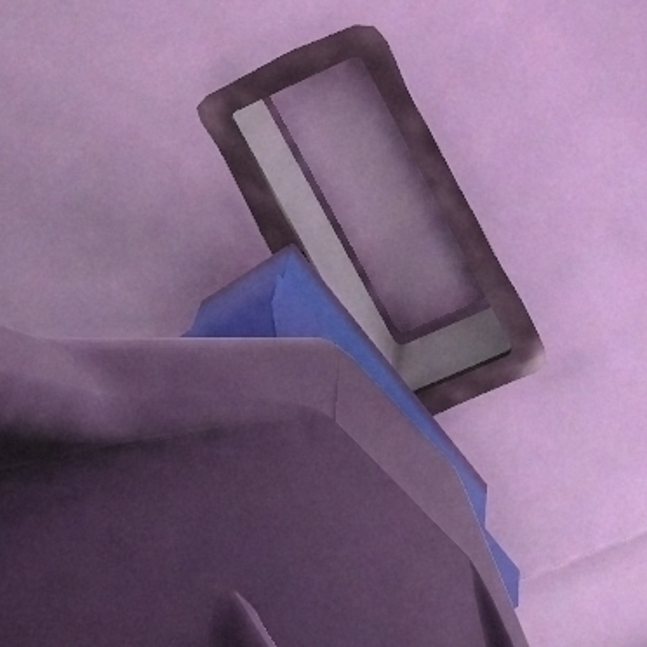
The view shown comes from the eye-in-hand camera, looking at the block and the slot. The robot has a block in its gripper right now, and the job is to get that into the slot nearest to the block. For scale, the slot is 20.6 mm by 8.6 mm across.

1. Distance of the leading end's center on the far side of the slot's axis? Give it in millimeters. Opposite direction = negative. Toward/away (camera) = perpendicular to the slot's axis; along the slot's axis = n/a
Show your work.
Leading end at (347, 395), slot at (375, 236)
Gap along the axis ≈ 6.7 mm
Pushed straight in, it lands at (356, 345)
Its miss has a component of 110.2 px away from the camera
Scale that way ≈ 15.48 px/mm
Offset = 110.2 / 15.48 = 7.1 mm
Answer: 7.1
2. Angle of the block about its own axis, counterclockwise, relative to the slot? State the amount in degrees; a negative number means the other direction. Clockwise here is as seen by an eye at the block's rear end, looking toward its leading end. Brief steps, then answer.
Across its leading end, its midline runs from (246, 271) to (442, 512)
Matched to the slot, that would run from (269, 258) to (420, 524)
So it's rolled about 10° counterclockwise
Answer: 10
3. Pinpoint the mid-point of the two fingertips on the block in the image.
(276, 461)
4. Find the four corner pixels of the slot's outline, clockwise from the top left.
(225, 114), (360, 51), (517, 353), (388, 407)
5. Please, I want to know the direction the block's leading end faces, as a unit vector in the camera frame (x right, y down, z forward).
[0.04, -0.44, 0.90]
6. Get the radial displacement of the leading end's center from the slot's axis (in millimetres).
7.1
